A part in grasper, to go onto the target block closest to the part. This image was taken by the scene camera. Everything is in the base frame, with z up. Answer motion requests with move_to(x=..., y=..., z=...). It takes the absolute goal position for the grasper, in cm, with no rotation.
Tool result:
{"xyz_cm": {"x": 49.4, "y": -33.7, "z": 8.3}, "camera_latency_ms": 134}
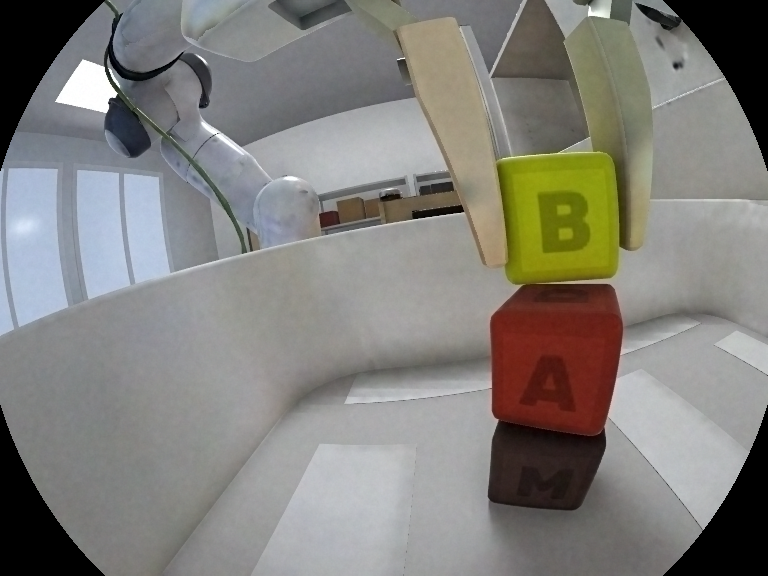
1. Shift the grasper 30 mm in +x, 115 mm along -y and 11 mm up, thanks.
move_to(x=52.4, y=-45.2, z=9.4)
